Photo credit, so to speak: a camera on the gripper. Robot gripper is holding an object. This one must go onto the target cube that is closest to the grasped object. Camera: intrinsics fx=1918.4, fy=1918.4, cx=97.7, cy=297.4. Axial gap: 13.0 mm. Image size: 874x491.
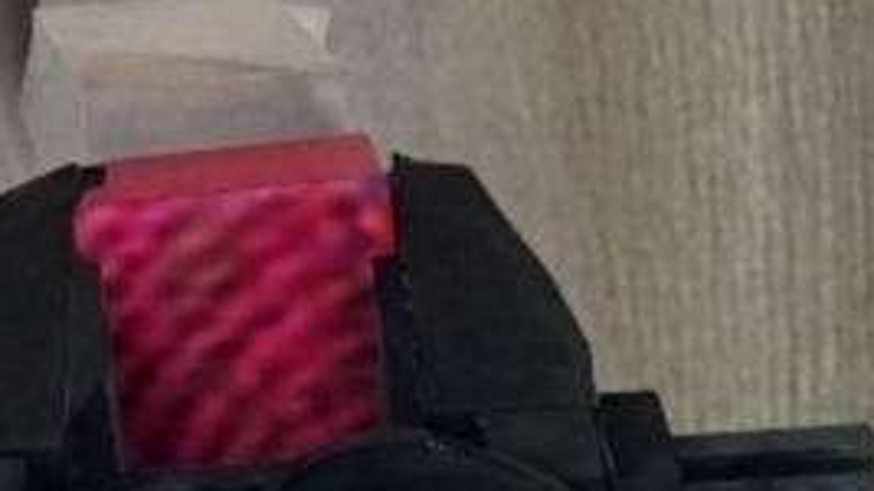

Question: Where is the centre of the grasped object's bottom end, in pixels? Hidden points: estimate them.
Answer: (249, 279)

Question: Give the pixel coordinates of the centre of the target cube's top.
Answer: (216, 204)

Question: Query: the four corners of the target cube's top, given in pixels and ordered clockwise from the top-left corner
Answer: (83, 89), (352, 67), (339, 309), (86, 337)

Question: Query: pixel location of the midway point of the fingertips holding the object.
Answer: (244, 260)

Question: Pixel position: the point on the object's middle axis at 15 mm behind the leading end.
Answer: (248, 313)

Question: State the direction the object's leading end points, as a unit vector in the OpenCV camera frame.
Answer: [0.09, -0.23, 0.97]

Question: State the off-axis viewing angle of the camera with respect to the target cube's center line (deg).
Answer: 28.0

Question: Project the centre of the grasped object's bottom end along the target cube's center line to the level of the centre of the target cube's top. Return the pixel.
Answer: (216, 231)

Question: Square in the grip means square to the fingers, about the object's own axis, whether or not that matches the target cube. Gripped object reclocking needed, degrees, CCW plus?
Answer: -1.8°

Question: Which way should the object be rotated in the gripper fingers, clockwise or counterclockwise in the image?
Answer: Clockwise

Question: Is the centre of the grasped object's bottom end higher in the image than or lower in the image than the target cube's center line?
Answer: Lower

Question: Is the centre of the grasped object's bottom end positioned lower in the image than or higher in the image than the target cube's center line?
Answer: Lower

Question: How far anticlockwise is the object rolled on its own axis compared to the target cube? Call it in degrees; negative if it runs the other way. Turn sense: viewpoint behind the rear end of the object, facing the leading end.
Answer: +5.9

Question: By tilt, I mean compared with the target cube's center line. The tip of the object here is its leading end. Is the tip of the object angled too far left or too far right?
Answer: Too far right

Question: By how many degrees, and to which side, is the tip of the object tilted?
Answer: 17.2° to the right

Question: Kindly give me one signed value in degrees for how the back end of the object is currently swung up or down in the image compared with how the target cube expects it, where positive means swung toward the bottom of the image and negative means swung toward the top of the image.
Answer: -12.7°

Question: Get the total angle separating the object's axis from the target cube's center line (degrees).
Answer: 21.6
